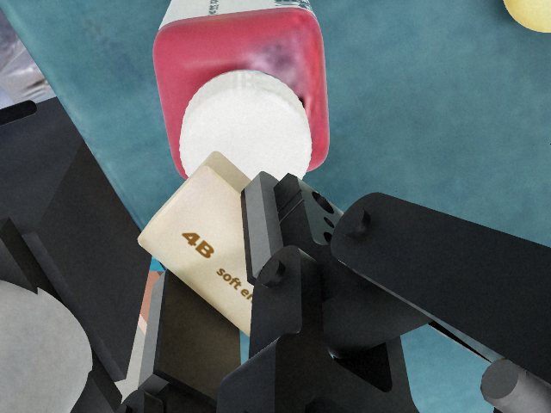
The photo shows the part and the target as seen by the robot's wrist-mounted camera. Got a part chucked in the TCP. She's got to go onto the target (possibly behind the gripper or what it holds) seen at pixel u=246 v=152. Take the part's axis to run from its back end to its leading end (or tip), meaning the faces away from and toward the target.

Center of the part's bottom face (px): [246, 242]
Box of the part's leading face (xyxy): [147, 148, 344, 326]
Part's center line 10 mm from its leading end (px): [239, 260]
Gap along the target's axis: 36.6 mm
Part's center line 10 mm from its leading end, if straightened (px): [246, 264]
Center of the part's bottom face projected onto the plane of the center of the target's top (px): [244, 177]
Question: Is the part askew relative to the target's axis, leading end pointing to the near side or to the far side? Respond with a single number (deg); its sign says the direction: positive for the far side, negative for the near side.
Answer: 7
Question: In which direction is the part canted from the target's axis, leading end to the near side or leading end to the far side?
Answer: Far side
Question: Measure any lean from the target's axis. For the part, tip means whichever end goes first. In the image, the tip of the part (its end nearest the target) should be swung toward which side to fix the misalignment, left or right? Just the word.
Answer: left
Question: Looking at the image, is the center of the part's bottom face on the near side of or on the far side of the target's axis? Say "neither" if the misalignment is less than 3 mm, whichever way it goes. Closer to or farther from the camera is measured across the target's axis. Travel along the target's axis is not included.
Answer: Far side
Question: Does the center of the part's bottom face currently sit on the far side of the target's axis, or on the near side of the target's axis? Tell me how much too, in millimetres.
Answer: 8.2 mm to the far side
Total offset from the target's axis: 8.3 mm
